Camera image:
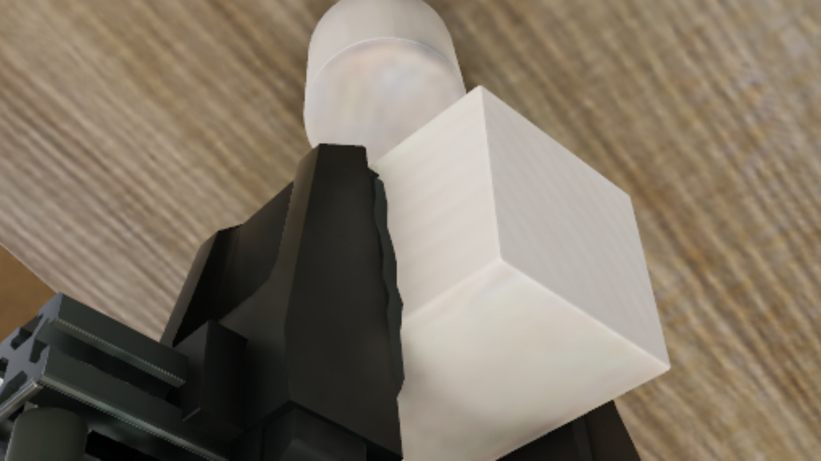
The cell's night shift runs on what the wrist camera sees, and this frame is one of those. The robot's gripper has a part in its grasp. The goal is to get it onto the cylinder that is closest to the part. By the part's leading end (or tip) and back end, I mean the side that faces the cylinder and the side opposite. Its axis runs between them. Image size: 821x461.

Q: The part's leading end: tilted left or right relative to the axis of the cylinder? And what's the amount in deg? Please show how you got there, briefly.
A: Leading end at (394, 252)
10 mm back along its center line: (395, 308)
If it were straight, that would be at (398, 289)
The difference has a component of 4.9 px left
At about 7.41 px/mm, that's 4.9 / 7.41 = 0.7 mm
Its back end leans asin(0.7 / 10) = 4° that way, so its leading end points right
Final answer: 4° right

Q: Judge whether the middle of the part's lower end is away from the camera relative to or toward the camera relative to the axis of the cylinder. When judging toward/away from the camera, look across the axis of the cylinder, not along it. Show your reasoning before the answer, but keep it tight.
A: Leading end at (394, 252), cylinder at (387, 117)
Gap along the axis ≈ 41.4 mm
Pushed straight on, it lands at (384, 137)
Its miss has a component of 19.8 px away from the camera
Scale that way ≈ 5.27 px/mm
Offset = 19.8 / 5.27 = 3.8 mm
Final answer: away

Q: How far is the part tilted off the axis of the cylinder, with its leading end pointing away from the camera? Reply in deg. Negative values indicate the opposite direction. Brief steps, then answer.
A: If it were straight, the part would be seen about 29° from end-on
It's seen about 49° from end-on
Its back end leans 49 - 29 = 20° away from the camera, so its leading end points toward the camera
Final answer: -20

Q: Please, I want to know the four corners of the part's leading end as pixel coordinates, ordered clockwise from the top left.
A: (177, 305), (484, 78), (631, 195), (327, 384)
